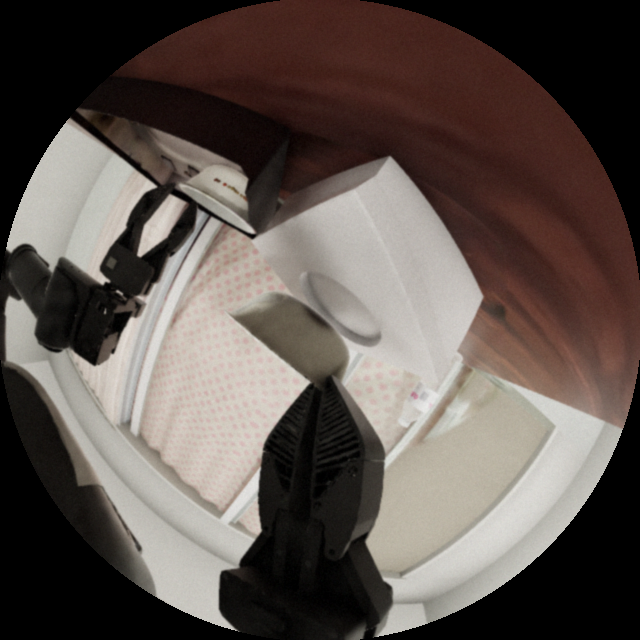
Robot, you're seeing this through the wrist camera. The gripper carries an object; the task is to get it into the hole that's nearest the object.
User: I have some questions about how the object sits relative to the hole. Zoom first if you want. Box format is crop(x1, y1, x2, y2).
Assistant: crop(220, 200, 430, 410)
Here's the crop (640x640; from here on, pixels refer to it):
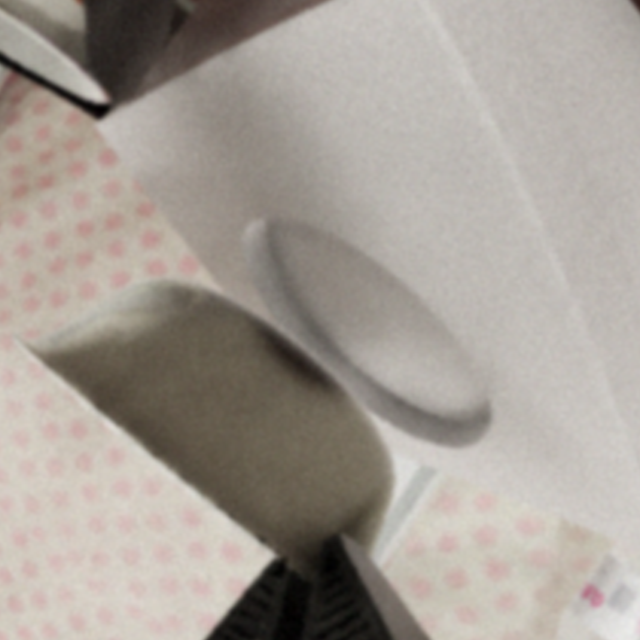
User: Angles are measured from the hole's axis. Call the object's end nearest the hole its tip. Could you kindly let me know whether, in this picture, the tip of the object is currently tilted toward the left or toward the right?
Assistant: The tip is tilted toward the left.
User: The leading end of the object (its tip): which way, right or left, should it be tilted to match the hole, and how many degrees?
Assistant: Right, 4°
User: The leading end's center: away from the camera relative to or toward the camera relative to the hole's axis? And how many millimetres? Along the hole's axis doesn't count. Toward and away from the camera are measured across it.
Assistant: Hard to tell from this view: somewhere between 8.0 mm toward and 2.0 mm away. A closer look or another angle would help.
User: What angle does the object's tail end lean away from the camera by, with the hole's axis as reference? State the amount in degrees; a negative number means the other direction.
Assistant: 2
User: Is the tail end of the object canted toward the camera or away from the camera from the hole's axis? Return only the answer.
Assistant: away
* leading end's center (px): (284, 363)
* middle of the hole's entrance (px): (359, 341)
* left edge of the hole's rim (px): (243, 235)
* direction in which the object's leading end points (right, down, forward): [0.61, -0.75, 0.26]
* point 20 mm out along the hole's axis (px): (312, 393)
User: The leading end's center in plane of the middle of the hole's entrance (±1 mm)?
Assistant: no
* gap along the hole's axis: 21.1 mm
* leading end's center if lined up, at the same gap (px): (309, 396)
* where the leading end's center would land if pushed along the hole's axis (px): (336, 308)
